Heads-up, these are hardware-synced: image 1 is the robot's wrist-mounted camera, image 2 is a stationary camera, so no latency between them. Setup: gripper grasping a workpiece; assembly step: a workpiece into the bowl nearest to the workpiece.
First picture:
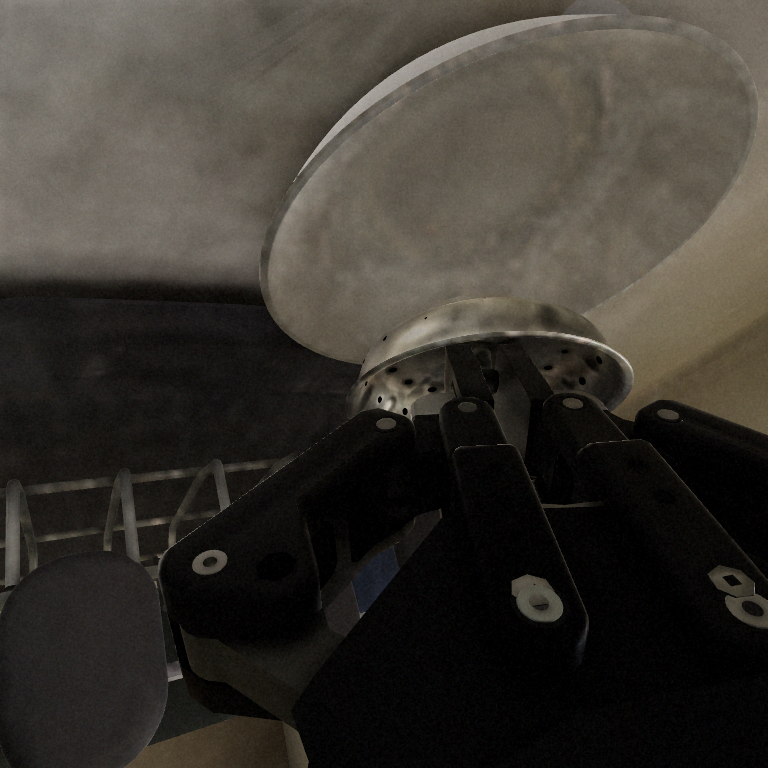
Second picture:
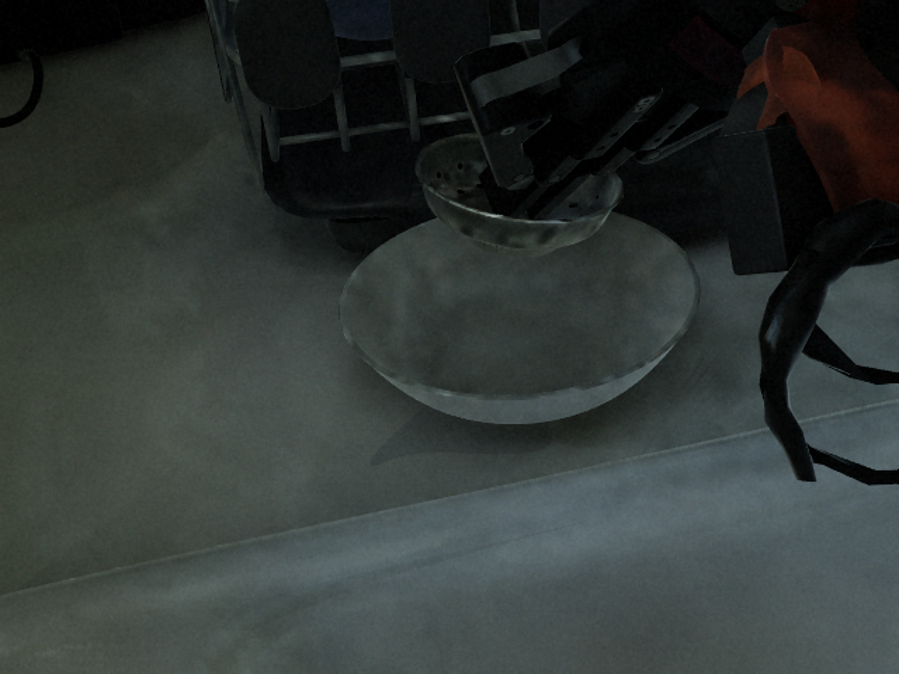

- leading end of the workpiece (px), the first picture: (474, 329)
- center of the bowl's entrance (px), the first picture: (499, 251)
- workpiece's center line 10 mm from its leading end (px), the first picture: (478, 358)
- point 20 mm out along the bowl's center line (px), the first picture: (522, 310)
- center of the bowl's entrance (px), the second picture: (519, 291)
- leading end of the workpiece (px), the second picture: (510, 234)
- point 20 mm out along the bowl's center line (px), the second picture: (515, 246)
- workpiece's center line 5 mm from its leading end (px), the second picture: (512, 222)
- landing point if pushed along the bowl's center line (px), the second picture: (513, 265)
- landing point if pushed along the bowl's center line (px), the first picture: (460, 290)
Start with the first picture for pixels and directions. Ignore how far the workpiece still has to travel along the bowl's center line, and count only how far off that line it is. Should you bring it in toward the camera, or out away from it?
In toward the camera
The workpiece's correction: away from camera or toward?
Toward the camera.
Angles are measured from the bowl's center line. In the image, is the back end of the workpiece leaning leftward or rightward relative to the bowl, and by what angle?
Leftward, 10°
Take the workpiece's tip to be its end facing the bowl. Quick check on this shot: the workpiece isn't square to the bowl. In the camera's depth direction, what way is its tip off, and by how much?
Away from the camera, 7°
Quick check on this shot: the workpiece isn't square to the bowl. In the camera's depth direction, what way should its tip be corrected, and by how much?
Toward the camera, 7°
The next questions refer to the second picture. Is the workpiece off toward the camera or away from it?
away
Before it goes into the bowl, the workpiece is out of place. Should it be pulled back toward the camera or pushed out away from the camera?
Pulled back
